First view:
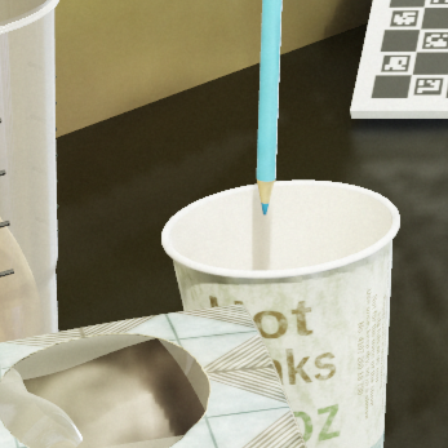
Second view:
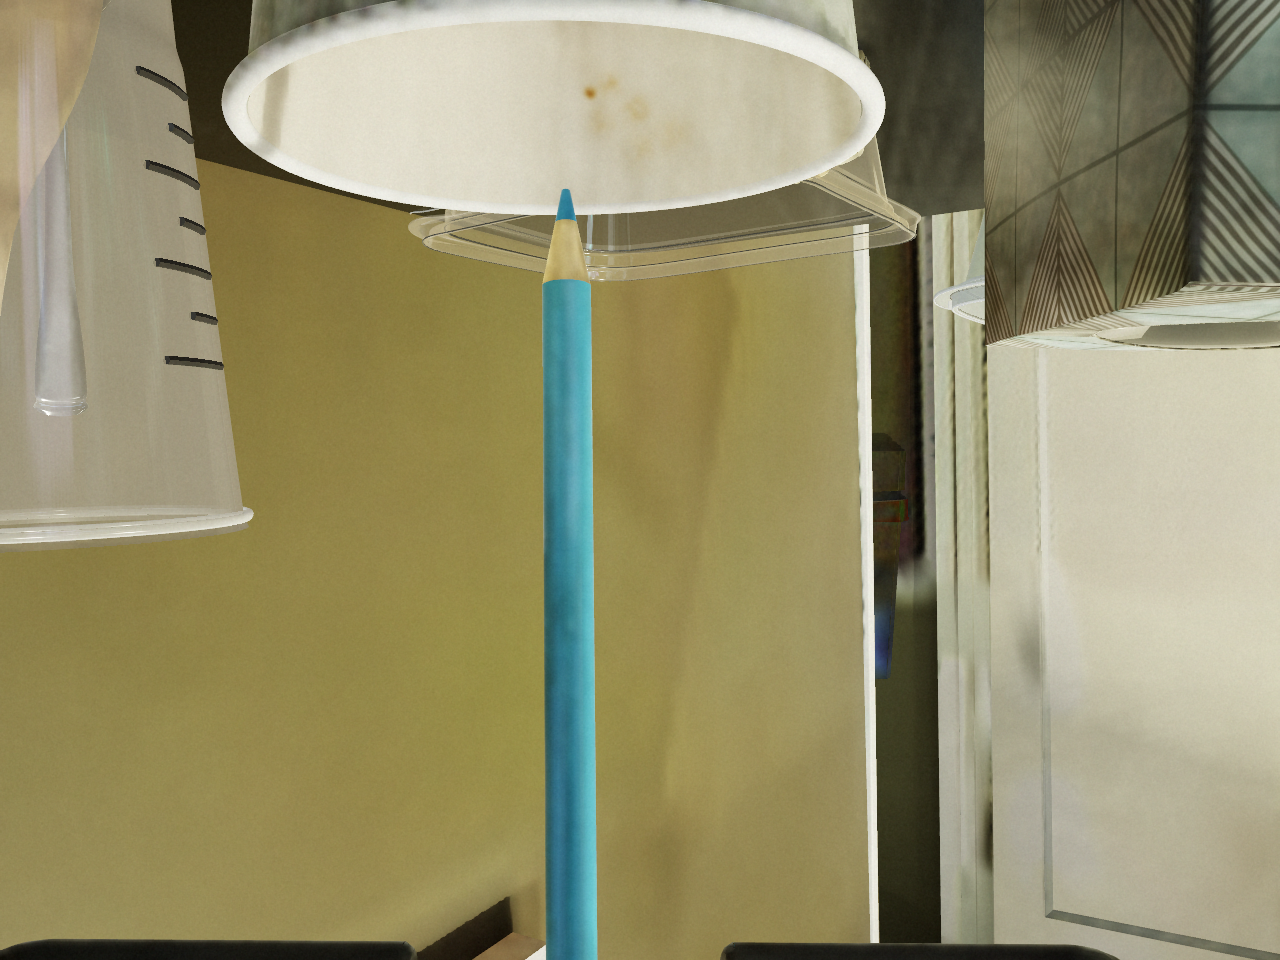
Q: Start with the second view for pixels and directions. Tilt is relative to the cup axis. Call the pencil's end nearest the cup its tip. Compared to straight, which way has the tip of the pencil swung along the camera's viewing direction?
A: Away from the camera
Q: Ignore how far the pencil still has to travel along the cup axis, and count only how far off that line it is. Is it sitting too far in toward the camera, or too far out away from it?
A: Too far out away from it
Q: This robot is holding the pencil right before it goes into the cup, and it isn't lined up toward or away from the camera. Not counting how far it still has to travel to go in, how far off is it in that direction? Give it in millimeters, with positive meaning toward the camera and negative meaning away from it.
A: -5.6 mm
